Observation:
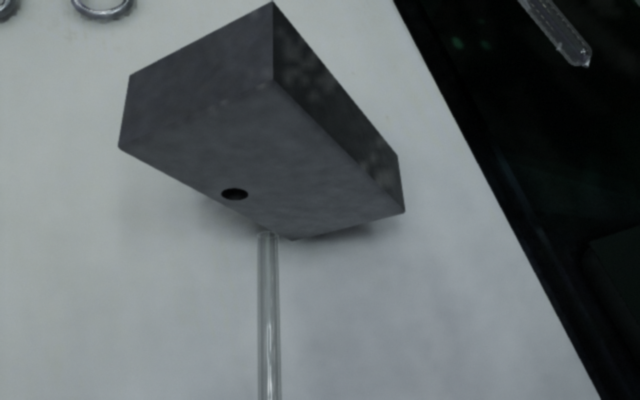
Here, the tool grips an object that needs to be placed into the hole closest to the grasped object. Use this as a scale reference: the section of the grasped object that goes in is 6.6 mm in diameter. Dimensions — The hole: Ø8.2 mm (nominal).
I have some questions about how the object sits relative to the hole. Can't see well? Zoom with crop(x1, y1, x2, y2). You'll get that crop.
crop(160, 150, 360, 350)
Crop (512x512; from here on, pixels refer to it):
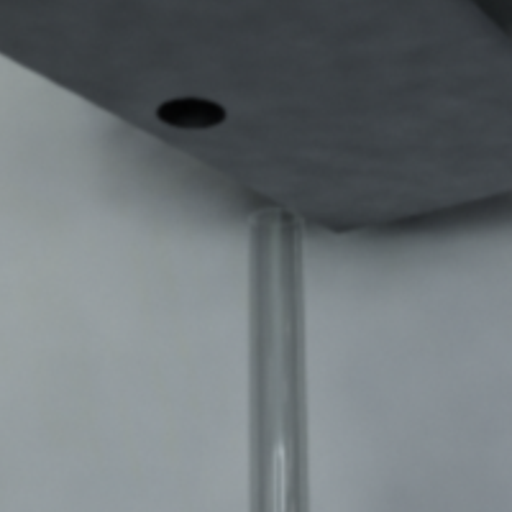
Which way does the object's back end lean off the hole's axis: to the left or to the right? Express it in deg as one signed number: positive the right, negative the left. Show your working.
Leading end at (275, 217)
20 mm back along its center line: (277, 380)
If it were straight, that would be at (275, 379)
The difference has a component of 2.3 px to the right
At about 8.75 px/mm, that's 2.3 / 8.75 = 0.3 mm
Its back end leans asin(0.3 / 20) = 1° that way, so its leading end points to the left
So: 1
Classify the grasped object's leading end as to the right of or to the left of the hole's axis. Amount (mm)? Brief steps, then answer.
Leading end at (275, 217), hole at (191, 113)
Gap along the axis ≈ 10.7 mm
Pushed straight in, it lands at (275, 138)
Its miss has a component of 84.3 px to the right
Scale that way ≈ 8.21 px/mm
Offset = 84.3 / 8.21 = 10.3 mm
So: 10.3 mm right
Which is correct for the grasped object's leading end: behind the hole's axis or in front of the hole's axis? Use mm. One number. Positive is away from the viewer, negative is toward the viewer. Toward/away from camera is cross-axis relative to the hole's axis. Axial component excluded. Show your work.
Leading end at (275, 217), hole at (191, 113)
Gap along the axis ≈ 10.7 mm
Pushed straight in, it lands at (275, 138)
Its miss has a component of 23.4 px away from the viewer
Scale that way ≈ 3.56 px/mm
Offset = 23.4 / 3.56 = 6.6 mm
So: 6.6
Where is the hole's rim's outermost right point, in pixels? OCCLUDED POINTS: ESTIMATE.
(226, 114)
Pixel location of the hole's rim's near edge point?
(190, 98)
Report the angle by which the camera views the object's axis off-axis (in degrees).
69
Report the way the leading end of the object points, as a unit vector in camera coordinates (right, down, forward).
[-0.06, -0.90, 0.43]
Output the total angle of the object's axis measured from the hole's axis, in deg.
1
